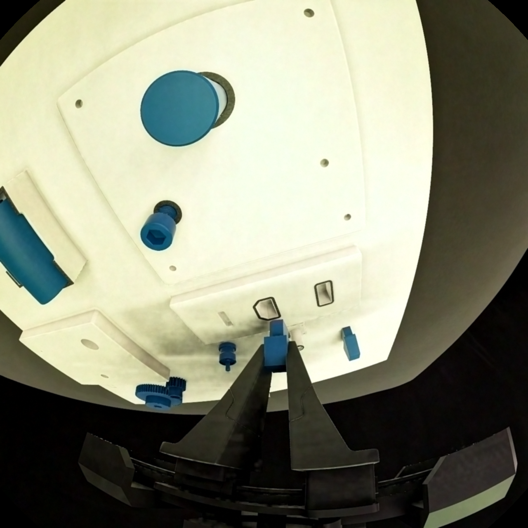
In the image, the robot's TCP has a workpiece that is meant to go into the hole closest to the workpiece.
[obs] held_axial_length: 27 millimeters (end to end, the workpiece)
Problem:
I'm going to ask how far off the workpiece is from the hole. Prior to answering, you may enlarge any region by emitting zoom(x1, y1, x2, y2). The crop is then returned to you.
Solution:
zoom(230, 300, 330, 400)
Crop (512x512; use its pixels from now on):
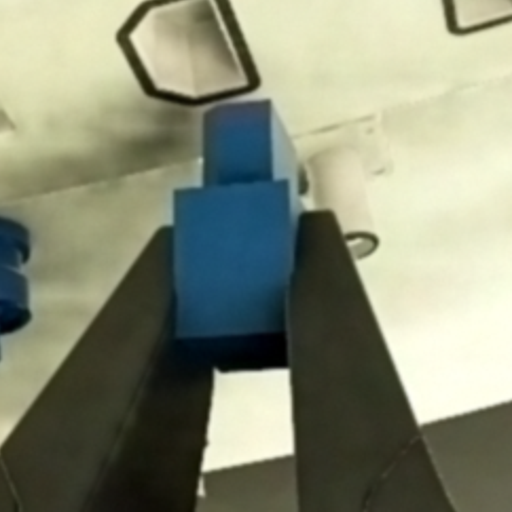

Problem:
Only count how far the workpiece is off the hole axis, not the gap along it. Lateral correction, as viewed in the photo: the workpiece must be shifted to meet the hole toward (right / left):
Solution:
Left

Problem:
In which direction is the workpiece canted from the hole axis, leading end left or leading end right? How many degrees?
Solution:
7.5° right

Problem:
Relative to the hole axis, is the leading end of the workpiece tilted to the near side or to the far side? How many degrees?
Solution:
11.7° to the near side

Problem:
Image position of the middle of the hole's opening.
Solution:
(187, 52)

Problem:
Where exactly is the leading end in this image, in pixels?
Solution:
(249, 129)

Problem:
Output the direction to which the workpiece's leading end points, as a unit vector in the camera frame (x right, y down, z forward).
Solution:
[0.00, -0.80, 0.60]

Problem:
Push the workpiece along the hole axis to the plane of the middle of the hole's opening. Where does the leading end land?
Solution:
(235, 46)
